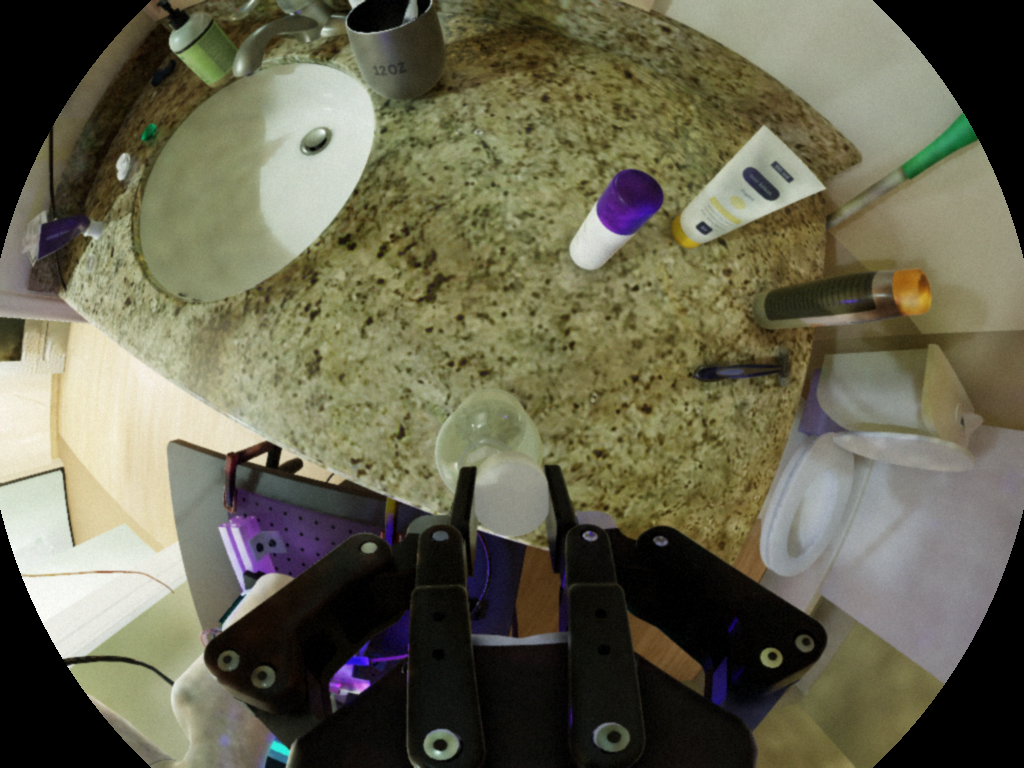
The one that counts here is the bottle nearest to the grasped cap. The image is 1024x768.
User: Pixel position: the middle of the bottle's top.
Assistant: (487, 479)

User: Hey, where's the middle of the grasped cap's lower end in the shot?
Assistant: (510, 485)

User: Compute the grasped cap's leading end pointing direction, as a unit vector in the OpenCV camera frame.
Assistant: [-0.05, -0.02, 1.00]

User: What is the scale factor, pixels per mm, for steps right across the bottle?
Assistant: 2.3

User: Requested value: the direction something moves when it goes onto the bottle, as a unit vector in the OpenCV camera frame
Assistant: [-0.04, -0.05, 1.00]

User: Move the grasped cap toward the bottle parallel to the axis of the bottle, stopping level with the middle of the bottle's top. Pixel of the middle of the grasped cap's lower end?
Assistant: (508, 474)

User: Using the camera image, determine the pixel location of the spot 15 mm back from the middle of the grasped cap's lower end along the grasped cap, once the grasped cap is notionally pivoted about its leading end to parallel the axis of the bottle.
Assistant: (511, 499)

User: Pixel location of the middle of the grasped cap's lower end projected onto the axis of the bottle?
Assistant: (486, 491)

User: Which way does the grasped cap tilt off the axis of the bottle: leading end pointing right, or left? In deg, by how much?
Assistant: 0°

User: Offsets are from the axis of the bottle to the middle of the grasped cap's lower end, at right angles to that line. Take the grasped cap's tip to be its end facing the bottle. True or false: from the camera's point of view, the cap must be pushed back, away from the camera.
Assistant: True

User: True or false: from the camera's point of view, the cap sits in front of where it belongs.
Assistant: True

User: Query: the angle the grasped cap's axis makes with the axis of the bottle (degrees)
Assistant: 2°
